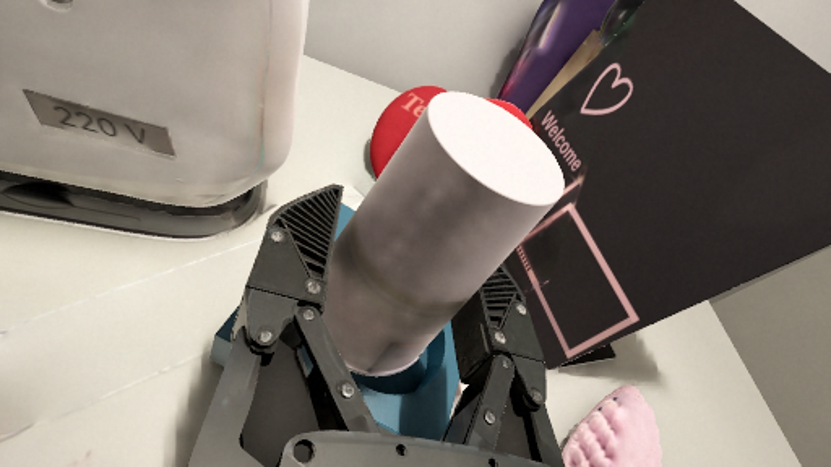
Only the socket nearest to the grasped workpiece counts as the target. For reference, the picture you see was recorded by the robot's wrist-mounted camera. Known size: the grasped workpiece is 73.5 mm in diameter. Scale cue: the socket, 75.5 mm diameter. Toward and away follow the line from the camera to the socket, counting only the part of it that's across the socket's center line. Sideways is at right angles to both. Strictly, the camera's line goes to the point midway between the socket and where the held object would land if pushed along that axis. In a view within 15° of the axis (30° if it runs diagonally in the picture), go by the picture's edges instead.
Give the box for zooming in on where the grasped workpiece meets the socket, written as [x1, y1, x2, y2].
[120, 77, 510, 467]
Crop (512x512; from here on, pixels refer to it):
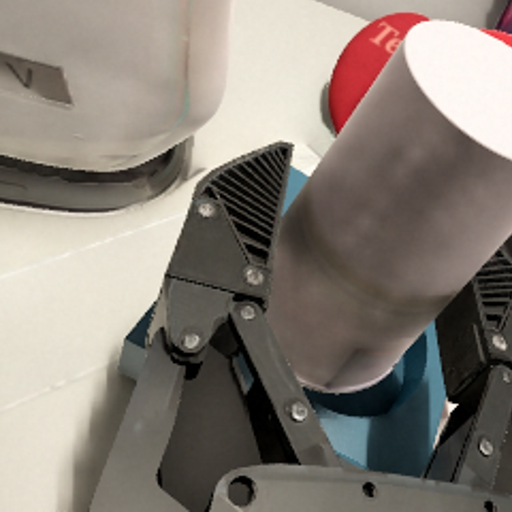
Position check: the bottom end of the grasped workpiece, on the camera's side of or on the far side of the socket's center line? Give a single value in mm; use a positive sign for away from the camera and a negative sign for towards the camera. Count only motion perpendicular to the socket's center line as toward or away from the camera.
-12
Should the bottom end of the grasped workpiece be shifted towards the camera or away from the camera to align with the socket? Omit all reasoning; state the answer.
away
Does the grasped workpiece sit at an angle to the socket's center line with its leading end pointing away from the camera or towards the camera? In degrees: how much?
towards, 1°
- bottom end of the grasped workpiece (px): [327, 304]
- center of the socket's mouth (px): [354, 330]
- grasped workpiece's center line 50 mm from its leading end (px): [379, 237]
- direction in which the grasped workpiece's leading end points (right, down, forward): [-0.44, 0.60, 0.67]
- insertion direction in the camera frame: [-0.44, 0.58, 0.69]
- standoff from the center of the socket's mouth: 19 mm
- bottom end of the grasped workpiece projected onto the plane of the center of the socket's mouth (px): [312, 323]
